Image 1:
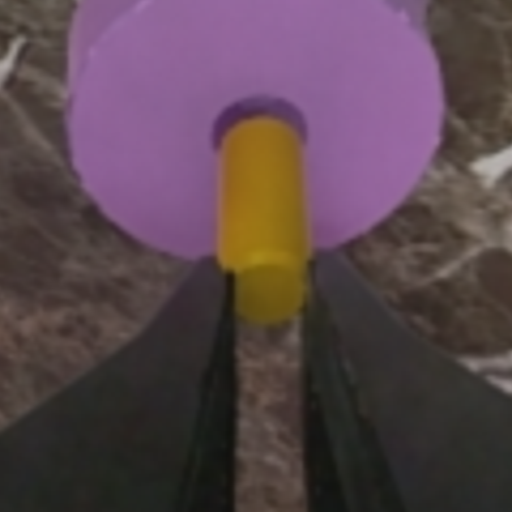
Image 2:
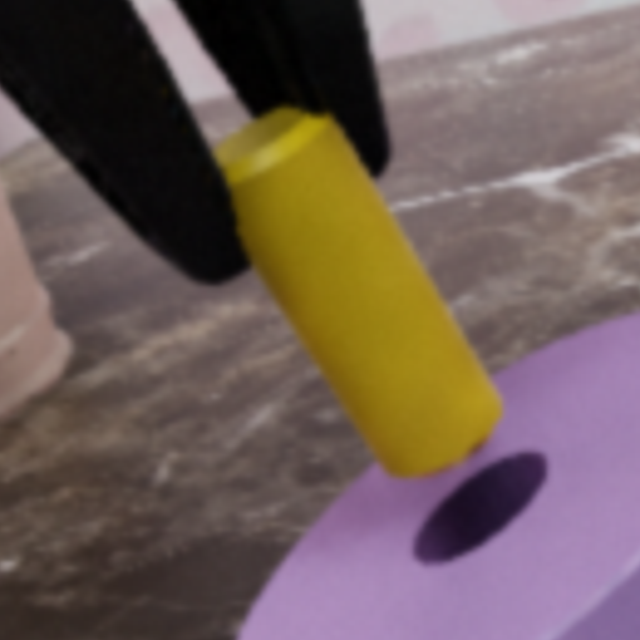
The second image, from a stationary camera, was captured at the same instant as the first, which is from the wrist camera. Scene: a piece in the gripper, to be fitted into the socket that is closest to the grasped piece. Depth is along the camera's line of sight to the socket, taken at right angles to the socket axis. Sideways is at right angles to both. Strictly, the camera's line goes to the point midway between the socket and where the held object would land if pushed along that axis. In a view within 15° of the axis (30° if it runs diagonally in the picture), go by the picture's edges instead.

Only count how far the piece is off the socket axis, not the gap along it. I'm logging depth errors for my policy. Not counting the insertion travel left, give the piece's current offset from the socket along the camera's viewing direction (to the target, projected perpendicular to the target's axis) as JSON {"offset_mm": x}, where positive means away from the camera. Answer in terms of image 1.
{"offset_mm": -4.2}
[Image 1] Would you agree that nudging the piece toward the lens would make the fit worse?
Yes
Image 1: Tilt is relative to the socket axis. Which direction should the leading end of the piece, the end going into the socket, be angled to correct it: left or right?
left
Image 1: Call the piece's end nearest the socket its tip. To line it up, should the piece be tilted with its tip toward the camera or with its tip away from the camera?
Tilt it 7° with its tip toward the camera.
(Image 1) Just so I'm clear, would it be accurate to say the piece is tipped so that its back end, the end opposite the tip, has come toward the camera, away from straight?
Yes
